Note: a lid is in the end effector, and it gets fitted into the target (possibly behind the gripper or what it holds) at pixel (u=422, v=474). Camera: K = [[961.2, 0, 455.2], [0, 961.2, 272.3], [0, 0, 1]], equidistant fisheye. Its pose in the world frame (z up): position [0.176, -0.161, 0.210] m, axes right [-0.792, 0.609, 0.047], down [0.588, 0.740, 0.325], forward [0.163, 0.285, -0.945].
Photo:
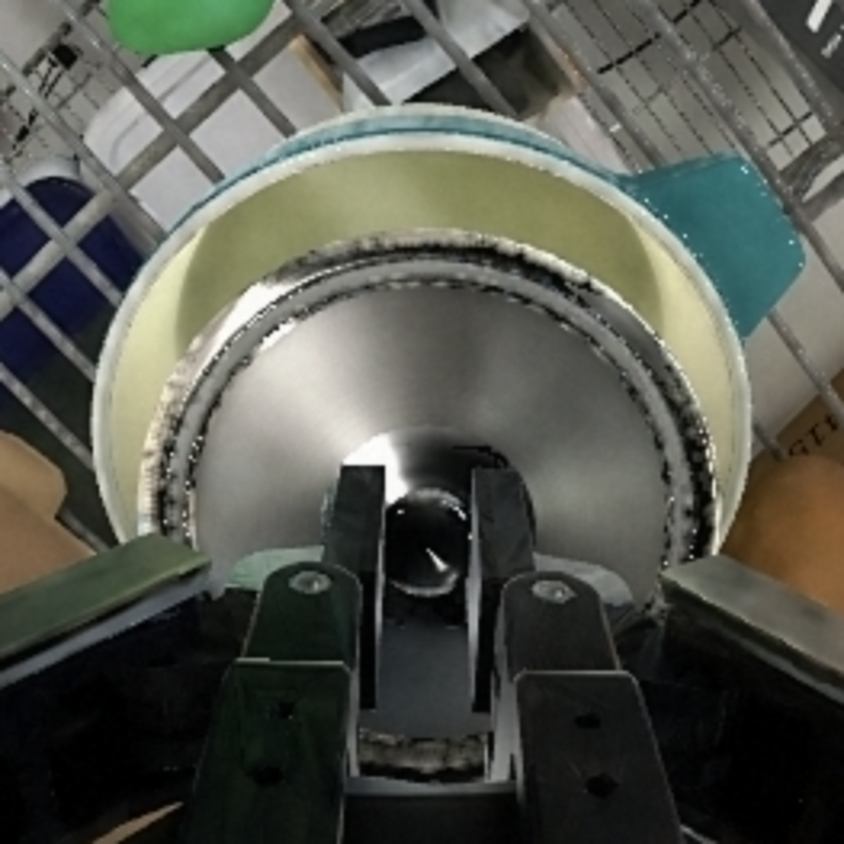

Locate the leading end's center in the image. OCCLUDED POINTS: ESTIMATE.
(428,524)

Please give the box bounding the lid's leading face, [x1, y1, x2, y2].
[180, 269, 678, 748]

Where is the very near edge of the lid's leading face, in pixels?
(422,269)

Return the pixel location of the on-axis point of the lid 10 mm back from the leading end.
(427,540)

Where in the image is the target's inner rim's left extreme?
(105,477)

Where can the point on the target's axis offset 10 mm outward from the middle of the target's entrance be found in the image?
(423,504)

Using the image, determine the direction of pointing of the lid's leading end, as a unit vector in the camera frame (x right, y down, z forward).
[-0.01, 0.00, 1.00]

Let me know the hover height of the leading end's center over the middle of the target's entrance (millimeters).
16.2 mm

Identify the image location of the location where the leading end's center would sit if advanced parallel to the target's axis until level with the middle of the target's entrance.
(426,475)

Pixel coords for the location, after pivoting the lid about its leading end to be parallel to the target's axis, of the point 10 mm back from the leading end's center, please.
(429,558)

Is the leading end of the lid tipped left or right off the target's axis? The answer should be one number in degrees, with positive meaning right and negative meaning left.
2

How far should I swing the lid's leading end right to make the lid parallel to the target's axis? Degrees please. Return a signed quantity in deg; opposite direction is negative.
-2

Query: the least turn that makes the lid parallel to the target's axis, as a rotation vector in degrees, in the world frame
[-16, 10, 0]

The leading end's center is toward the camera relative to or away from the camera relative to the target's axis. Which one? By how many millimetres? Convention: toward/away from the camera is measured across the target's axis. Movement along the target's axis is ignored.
away, 0.1 mm

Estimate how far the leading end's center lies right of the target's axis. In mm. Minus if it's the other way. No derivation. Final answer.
0.7

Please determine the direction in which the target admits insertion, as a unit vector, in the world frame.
[0.00, 0.00, -1.00]

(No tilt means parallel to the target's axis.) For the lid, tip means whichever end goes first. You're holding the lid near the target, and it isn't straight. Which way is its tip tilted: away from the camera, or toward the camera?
away

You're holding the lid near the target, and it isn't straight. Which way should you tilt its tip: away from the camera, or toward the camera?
toward

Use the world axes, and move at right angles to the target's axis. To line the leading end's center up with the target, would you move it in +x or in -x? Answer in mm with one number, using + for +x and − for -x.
0.5
